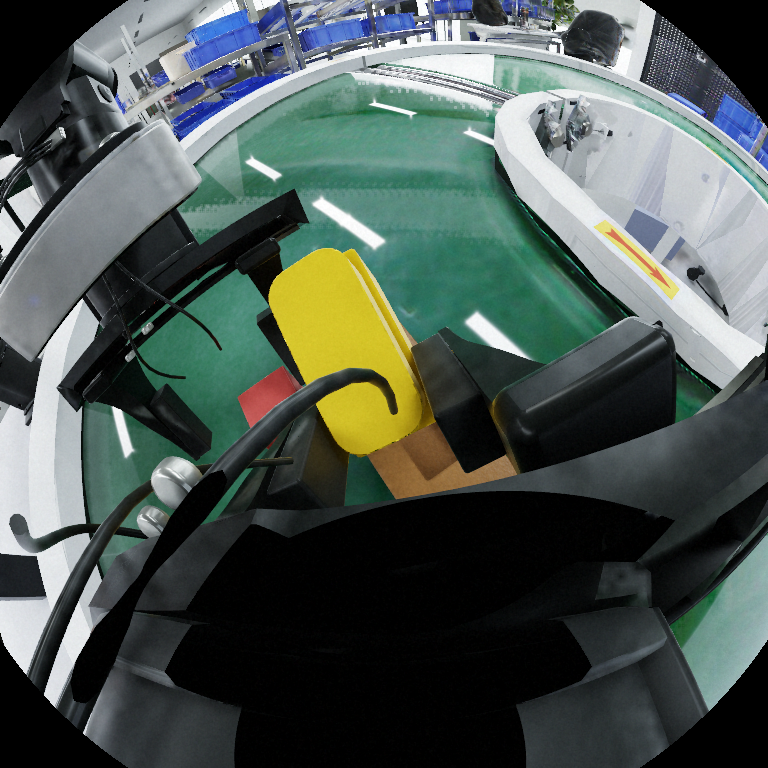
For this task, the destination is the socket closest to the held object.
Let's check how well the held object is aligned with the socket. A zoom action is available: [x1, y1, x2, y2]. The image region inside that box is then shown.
[180, 200, 530, 550]
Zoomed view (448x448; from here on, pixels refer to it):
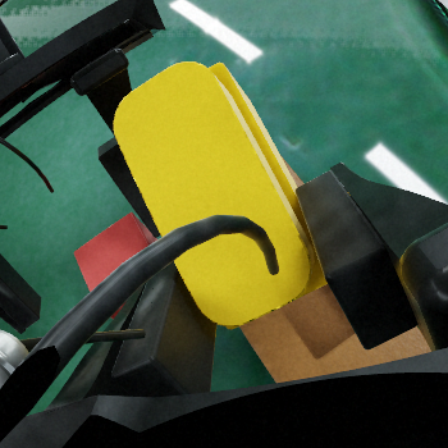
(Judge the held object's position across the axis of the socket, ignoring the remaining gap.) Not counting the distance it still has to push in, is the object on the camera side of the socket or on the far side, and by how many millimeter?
On the far side, 19 mm.
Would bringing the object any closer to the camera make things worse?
No
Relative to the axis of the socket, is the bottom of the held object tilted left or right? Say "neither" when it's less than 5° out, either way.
right
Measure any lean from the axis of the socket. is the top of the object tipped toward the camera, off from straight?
yes
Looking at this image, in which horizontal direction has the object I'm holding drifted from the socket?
To the left.
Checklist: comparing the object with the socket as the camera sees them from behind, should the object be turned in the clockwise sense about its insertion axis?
No
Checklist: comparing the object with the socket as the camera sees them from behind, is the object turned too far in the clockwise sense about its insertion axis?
Yes
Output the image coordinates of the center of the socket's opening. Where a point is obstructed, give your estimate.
[303, 274]
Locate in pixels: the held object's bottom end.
[251, 199]
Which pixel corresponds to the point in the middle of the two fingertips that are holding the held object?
[255, 245]
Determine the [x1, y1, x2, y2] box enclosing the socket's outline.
[230, 197, 381, 360]
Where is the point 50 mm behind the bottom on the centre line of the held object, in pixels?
[209, 190]
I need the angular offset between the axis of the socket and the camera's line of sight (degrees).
15.8°
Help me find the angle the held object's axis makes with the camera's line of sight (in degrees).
10.9°
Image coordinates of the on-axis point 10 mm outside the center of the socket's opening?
[303, 267]
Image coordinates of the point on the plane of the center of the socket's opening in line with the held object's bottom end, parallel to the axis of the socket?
[264, 240]
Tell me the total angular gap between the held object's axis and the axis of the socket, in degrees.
24.2°
